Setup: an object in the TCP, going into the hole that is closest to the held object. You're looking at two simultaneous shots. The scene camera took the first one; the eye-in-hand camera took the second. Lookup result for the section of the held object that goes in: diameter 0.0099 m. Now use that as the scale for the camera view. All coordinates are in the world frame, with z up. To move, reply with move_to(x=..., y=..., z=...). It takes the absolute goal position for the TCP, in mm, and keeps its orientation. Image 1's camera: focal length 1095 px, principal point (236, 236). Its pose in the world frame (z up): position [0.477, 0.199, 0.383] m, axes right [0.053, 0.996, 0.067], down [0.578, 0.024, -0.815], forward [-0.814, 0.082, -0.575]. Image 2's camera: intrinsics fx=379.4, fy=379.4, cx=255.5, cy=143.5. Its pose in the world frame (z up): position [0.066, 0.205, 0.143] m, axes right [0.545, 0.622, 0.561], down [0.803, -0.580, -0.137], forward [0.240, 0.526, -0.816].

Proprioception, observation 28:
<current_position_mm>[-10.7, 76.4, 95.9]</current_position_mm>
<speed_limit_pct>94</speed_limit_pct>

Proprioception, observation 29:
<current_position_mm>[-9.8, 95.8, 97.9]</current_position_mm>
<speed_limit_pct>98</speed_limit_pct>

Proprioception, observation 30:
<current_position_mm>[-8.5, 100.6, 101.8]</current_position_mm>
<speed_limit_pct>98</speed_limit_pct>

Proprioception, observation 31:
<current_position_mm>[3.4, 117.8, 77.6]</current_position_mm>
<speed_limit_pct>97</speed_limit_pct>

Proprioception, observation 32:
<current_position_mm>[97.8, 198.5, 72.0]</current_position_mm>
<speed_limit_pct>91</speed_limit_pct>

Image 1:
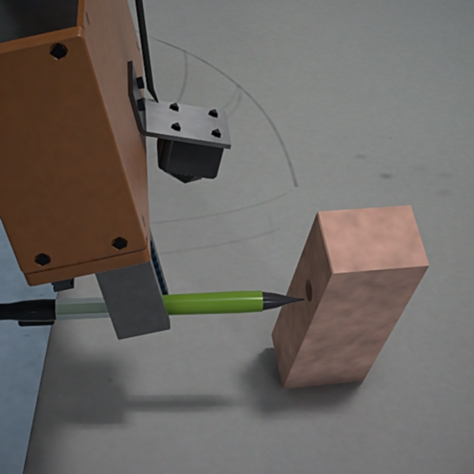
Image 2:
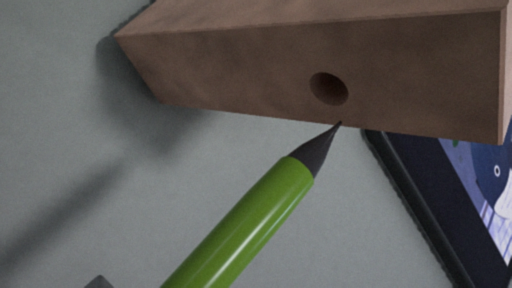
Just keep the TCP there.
move_to(x=97.8, y=198.5, z=72.0)

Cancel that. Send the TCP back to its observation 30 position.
move_to(x=-8.5, y=100.6, z=101.8)
